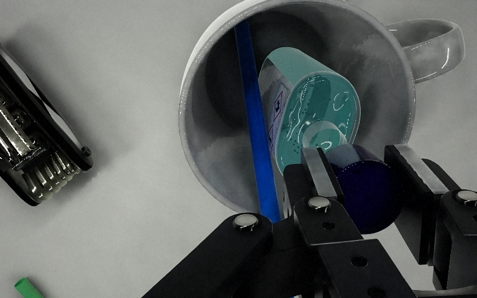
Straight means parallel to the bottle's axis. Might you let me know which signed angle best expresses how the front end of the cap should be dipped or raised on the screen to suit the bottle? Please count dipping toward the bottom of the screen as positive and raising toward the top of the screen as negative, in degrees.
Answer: -7°

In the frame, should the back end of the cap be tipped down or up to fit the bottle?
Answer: down

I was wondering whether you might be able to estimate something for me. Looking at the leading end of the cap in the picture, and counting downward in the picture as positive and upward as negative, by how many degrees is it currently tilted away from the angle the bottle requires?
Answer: +7°

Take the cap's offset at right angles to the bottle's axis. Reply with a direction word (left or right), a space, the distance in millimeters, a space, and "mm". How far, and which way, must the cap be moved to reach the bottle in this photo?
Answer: left 3.2 mm

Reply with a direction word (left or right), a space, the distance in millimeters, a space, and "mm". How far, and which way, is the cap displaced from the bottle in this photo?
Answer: right 3.2 mm

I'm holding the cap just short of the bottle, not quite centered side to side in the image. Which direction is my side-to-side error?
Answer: Rightward.

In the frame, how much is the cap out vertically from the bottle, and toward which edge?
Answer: 4.5 mm, toward the bottom edge

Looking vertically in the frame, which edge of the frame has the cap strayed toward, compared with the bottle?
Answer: The bottom edge

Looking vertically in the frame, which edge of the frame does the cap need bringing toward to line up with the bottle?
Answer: The top edge

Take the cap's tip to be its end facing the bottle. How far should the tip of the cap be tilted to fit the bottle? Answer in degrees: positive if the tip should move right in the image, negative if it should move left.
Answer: -5°

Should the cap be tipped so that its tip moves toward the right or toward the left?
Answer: Its tip should move toward the left.

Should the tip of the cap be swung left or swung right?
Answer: It should be swung left.
